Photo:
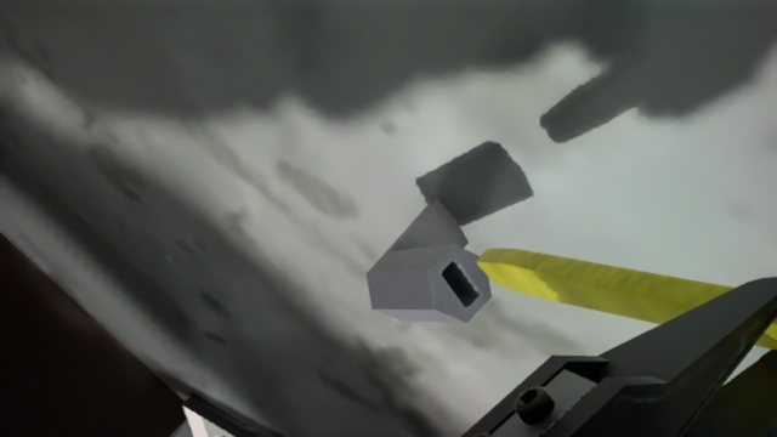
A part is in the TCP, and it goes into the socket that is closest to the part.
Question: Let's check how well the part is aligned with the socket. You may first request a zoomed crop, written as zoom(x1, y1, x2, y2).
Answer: zoom(350, 120, 600, 370)
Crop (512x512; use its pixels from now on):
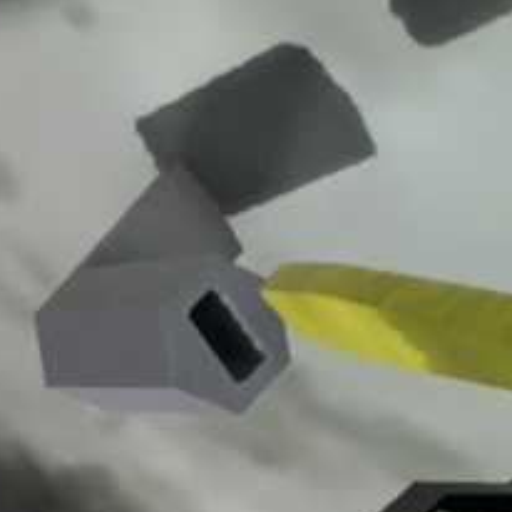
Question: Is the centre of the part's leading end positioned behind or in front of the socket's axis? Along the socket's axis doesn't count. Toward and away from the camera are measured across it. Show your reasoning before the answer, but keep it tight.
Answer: Leading end at (290, 298), socket at (227, 334)
Gap along the axis ≈ 21.0 mm
Pushed straight in, it lands at (209, 304)
Its miss has a component of 16.8 px toward the viewer
Scale that way ≈ 5.64 px/mm
Offset = 16.8 / 5.64 = 3.0 mm
Answer: in front
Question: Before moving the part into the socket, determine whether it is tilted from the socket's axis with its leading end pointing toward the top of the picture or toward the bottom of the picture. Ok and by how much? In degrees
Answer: 7 deg up
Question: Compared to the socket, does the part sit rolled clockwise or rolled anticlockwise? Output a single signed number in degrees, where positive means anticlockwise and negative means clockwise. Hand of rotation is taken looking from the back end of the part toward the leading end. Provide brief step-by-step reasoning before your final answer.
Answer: Across its leading end, its midline runs from (276, 314) to (304, 283)
Matched to the socket, that would run from (274, 312) to (306, 285)
So it's rolled about 7° anticlockwise
Answer: +7
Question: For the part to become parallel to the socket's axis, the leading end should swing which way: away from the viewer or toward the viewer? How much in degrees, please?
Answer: 10 deg toward
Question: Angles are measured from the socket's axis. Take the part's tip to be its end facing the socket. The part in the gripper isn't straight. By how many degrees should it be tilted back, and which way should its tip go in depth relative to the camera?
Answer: 10°, tip toward the camera
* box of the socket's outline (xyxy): [185, 282, 269, 386]
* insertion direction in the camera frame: [-0.47, 0.09, 0.88]
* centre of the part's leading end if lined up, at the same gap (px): (310, 331)
